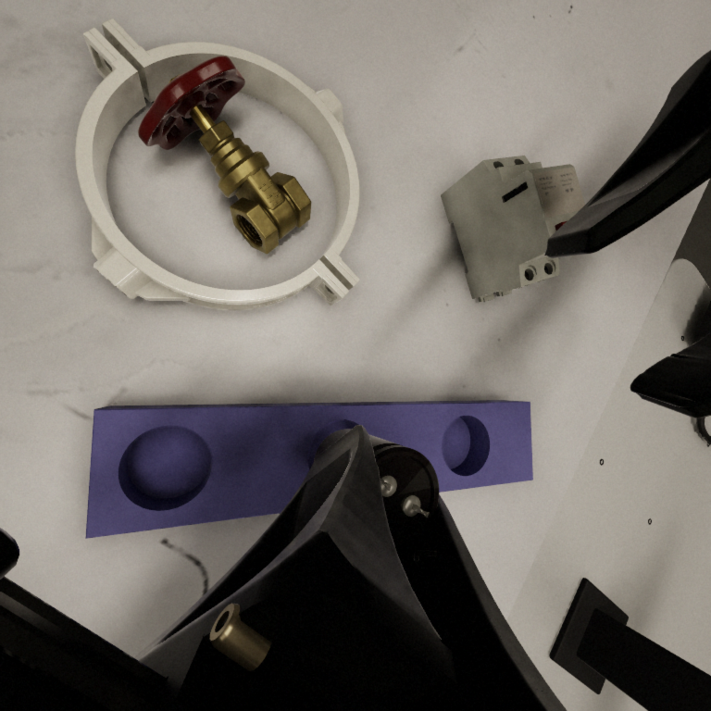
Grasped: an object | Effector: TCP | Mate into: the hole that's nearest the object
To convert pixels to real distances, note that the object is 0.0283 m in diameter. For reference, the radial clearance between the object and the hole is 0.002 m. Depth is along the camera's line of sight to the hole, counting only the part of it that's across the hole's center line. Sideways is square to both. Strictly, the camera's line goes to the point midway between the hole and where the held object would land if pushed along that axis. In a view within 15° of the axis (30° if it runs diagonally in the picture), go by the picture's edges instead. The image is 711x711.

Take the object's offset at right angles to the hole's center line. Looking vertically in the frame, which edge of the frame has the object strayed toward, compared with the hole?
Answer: The bottom edge
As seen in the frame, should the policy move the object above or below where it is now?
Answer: Above
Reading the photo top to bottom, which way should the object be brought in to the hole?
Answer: Toward the top
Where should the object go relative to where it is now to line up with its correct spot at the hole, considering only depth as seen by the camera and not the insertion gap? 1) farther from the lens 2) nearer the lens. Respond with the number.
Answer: 1
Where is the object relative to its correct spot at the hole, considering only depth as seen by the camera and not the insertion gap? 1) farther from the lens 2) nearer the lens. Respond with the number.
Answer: 2
